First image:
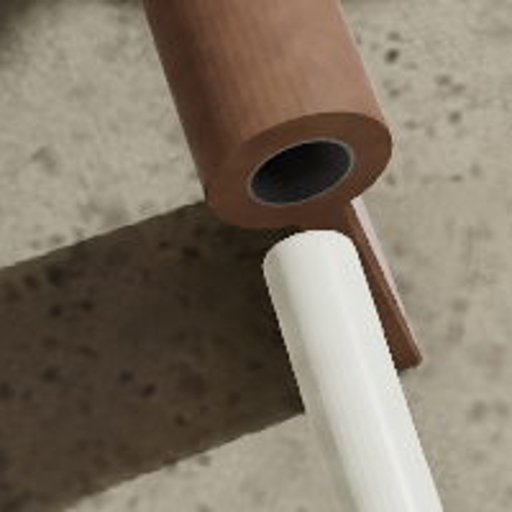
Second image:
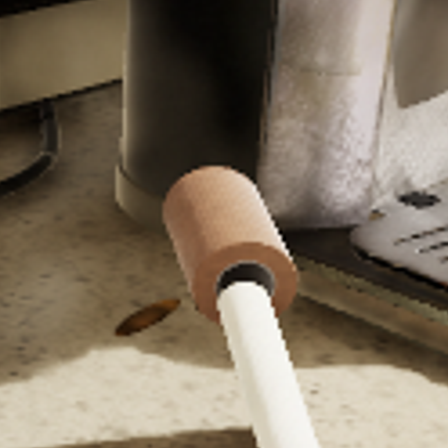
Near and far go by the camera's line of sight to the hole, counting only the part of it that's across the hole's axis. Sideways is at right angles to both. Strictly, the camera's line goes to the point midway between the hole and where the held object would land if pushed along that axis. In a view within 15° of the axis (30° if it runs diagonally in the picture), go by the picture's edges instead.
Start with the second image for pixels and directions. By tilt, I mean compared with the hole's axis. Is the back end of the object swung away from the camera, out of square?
Yes
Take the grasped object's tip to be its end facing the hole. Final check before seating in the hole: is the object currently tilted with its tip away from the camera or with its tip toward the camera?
It is tilted with its tip 5.2° toward the camera.
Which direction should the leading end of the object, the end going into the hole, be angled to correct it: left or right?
left
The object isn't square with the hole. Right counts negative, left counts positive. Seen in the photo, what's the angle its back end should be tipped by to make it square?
-4.0°
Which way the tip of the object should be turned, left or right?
It should be turned to the left.
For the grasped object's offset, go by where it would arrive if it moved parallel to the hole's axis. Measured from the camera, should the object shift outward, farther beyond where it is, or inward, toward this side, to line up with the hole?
Outward
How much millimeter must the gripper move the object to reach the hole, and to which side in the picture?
2 mm to the right
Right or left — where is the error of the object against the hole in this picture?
Left
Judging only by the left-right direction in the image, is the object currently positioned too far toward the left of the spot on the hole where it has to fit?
Yes
